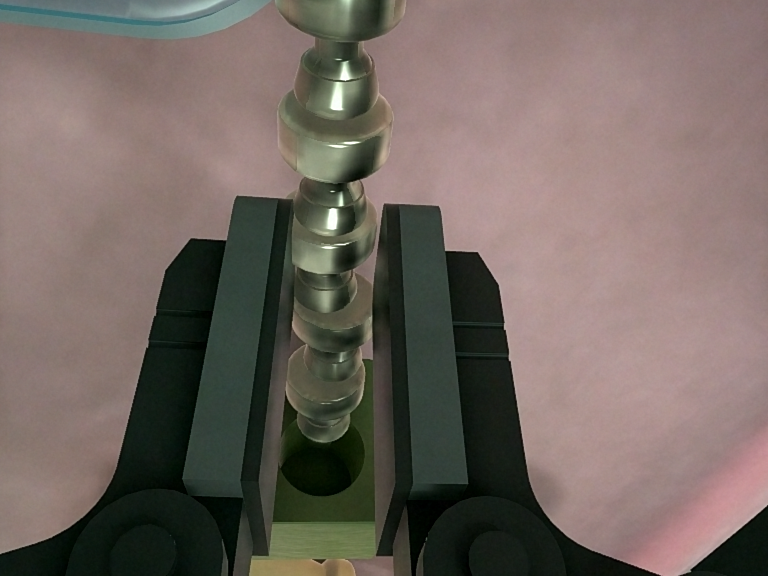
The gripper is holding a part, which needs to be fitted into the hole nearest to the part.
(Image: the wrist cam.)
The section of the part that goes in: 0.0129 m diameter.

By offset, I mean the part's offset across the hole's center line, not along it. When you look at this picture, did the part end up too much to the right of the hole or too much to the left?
left
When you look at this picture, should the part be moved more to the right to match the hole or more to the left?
right
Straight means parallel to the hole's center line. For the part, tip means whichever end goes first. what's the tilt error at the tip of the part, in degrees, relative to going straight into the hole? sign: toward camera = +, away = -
+12°
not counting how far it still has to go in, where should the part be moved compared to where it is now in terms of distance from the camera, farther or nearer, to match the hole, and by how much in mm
nearer, 3.6 mm
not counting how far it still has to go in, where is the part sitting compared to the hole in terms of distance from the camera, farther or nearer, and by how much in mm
farther, 3.6 mm
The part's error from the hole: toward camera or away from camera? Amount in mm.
Away from camera, 3.6 mm.
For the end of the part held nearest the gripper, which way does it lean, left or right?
left
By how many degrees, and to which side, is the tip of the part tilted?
6° to the right
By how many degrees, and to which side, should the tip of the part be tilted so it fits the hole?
6° to the left
